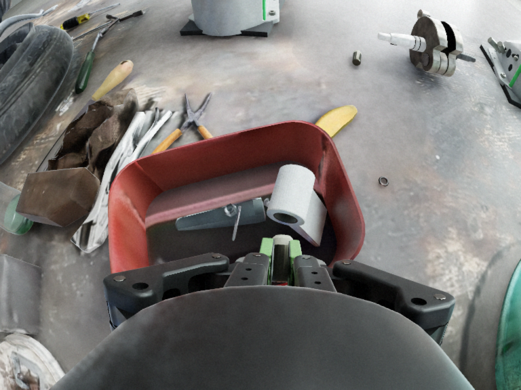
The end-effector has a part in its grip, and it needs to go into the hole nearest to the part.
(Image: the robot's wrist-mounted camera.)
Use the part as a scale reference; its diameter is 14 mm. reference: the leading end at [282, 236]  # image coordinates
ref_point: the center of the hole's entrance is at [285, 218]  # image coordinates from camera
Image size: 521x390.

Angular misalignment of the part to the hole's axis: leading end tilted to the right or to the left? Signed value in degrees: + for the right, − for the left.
-12
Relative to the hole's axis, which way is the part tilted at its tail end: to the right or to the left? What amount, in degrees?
12° right
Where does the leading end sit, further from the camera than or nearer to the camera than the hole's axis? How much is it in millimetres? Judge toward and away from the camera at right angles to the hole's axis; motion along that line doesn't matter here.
2 mm nearer
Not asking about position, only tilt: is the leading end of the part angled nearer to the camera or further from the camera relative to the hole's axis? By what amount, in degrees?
5° nearer
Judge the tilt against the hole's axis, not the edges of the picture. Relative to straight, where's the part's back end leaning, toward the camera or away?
It's leaning away from the camera.
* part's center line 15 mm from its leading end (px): [281, 259]
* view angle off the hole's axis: 70°
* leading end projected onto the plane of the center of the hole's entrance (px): [287, 217]
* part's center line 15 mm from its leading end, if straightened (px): [276, 258]
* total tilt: 13°
